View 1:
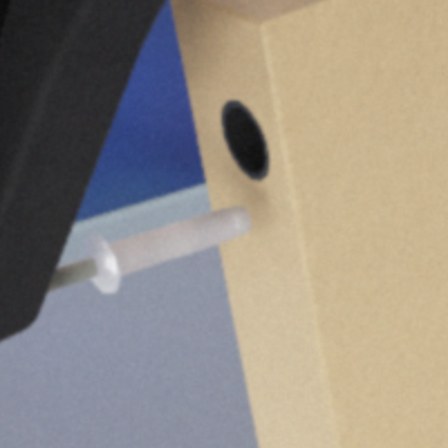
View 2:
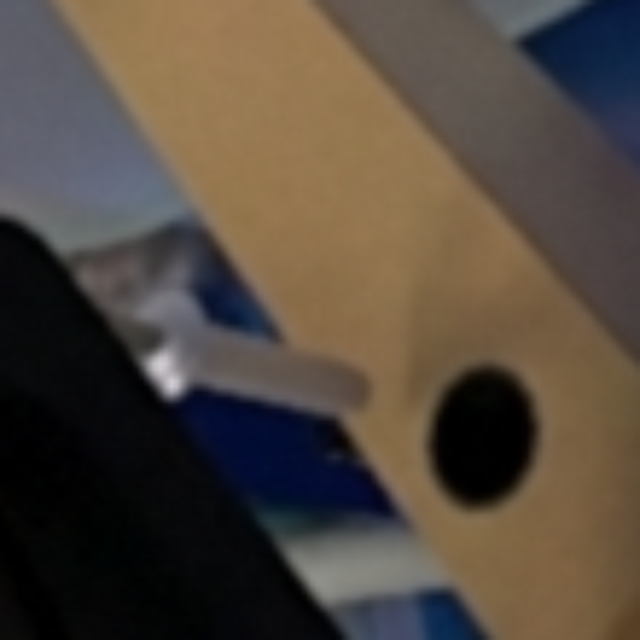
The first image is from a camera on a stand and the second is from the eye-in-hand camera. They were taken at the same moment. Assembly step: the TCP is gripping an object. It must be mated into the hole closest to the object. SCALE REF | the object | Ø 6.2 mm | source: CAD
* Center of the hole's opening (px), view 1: (245, 140)
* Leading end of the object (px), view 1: (248, 217)
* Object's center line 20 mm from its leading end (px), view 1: (79, 270)
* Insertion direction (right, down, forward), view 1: [0.77, -0.41, 0.49]
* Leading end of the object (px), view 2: (360, 393)
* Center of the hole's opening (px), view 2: (481, 436)
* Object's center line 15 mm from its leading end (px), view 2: (196, 351)
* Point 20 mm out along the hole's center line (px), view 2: (248, 348)
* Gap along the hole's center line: 3 mm
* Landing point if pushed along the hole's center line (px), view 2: (395, 406)
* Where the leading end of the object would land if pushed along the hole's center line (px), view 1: (273, 206)

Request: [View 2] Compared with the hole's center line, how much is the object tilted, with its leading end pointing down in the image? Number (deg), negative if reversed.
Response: -4

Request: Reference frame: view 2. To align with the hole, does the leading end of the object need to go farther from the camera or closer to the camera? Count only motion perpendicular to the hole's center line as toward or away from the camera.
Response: Closer

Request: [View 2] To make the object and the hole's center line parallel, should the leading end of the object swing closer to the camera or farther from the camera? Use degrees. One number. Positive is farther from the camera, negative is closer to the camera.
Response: -4

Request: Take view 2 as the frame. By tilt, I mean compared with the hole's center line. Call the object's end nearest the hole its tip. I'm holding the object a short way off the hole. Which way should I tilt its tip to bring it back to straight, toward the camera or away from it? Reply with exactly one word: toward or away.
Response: toward
